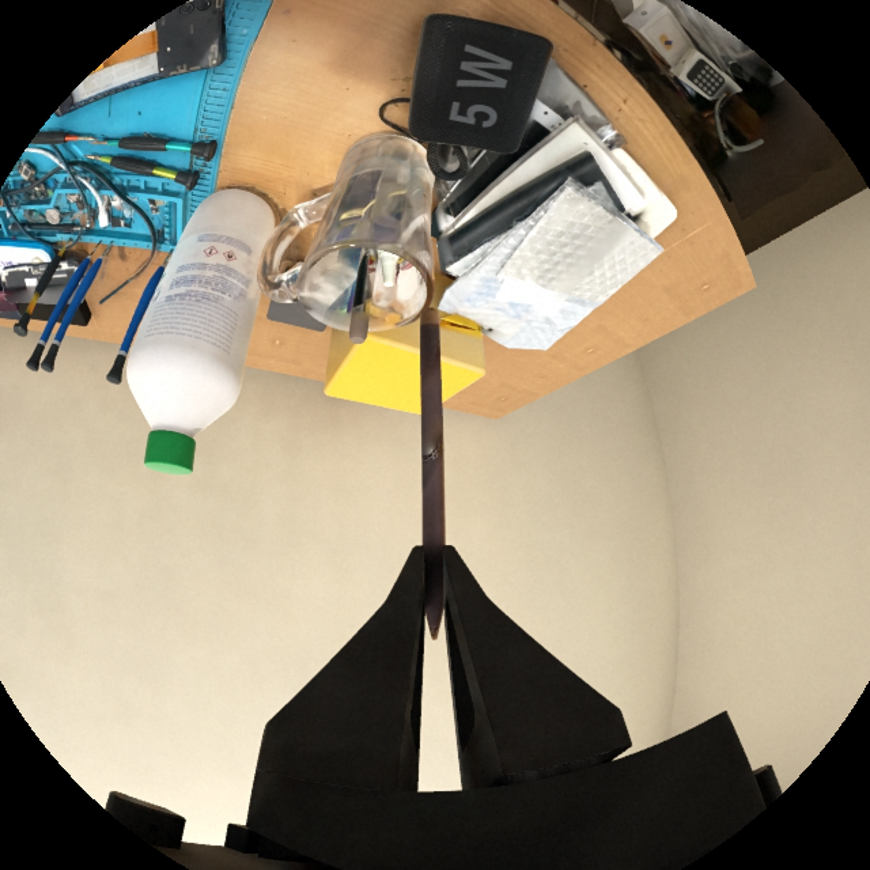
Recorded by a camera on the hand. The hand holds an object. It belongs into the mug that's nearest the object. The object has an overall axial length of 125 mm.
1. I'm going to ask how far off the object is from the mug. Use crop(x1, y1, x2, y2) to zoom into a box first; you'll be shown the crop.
crop(100, 0, 610, 510)
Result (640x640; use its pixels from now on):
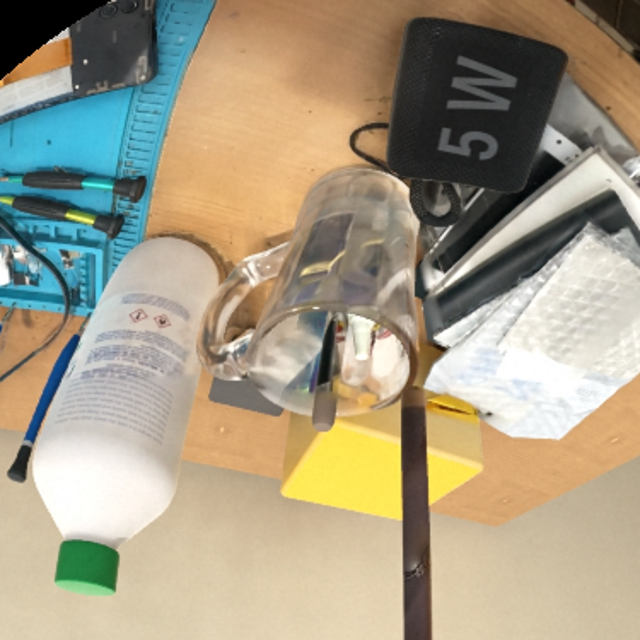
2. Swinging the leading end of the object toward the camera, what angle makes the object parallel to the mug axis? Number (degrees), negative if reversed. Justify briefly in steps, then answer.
If it were straight, the object would be seen about 50° from end-on
It's seen about 51° from end-on
Its back end leans 51 - 50 = 1° away from the camera, so its leading end points toward the camera
=> -1
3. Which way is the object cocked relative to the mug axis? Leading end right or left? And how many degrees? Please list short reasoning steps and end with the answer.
Leading end at (413, 390)
50 mm back along its center line: (415, 531)
If it were straight, that would be at (416, 530)
The difference has a component of 1.1 px left
At about 3.53 px/mm, that's 1.1 / 3.53 = 0.3 mm
Its back end leans asin(0.3 / 50) = 0° that way
=> 0 degrees
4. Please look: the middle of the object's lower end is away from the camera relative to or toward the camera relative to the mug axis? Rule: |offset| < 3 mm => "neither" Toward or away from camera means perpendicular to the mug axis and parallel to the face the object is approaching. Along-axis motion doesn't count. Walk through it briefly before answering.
Leading end at (413, 390), mug at (330, 370)
Gap along the axis ≈ 29.3 mm
Pushed straight in, it lands at (411, 332)
Its miss has a component of 41.2 px toward the camera
Scale that way ≈ 1.75 px/mm
Offset = 41.2 / 1.75 = 23.5 mm
=> toward
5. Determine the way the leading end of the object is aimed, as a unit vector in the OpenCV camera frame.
[-0.02, -0.95, 0.31]
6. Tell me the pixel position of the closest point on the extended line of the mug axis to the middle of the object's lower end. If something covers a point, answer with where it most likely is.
(324, 427)
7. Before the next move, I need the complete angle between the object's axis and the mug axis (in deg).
1
